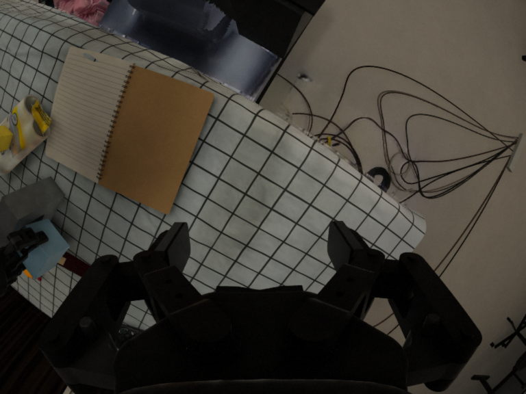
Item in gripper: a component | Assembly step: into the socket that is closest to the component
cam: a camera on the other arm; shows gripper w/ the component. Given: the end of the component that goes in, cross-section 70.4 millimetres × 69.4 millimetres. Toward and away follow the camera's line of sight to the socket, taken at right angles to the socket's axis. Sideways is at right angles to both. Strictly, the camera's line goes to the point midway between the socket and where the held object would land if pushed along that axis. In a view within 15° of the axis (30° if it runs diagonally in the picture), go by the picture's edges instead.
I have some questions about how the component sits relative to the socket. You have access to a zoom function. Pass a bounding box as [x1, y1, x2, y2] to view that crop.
[0, 190, 100, 290]
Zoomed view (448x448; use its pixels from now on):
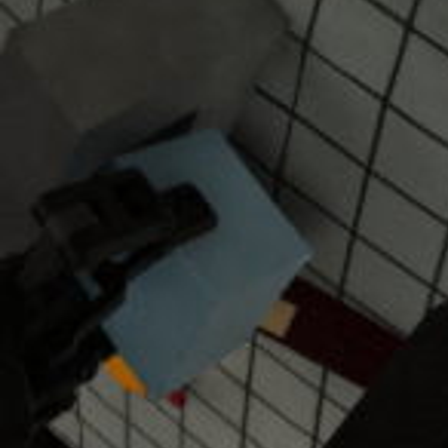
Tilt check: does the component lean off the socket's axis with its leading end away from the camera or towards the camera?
away
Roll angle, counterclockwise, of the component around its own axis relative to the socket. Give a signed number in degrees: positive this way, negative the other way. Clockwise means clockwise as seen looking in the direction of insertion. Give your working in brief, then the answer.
Across its leading end, its midline runs from (105, 244) to (166, 139)
Matched to the socket, that would run from (115, 239) to (155, 143)
So it's rolled about 11° clockwise
=> -11
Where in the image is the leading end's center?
(134, 193)
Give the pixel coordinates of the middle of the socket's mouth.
(127, 186)
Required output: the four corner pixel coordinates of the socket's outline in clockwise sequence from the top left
(91, 171), (203, 104), (157, 199), (56, 269)
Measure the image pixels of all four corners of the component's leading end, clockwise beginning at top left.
(112, 157), (216, 123), (153, 224), (54, 267)
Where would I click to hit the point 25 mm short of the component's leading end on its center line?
(167, 240)
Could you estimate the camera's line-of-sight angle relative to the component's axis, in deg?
71
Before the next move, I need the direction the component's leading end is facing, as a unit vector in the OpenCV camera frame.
[-0.67, -0.73, -0.16]
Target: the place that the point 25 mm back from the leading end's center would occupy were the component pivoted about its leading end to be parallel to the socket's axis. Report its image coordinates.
(170, 238)
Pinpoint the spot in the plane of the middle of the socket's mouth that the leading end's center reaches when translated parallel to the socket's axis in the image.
(128, 186)
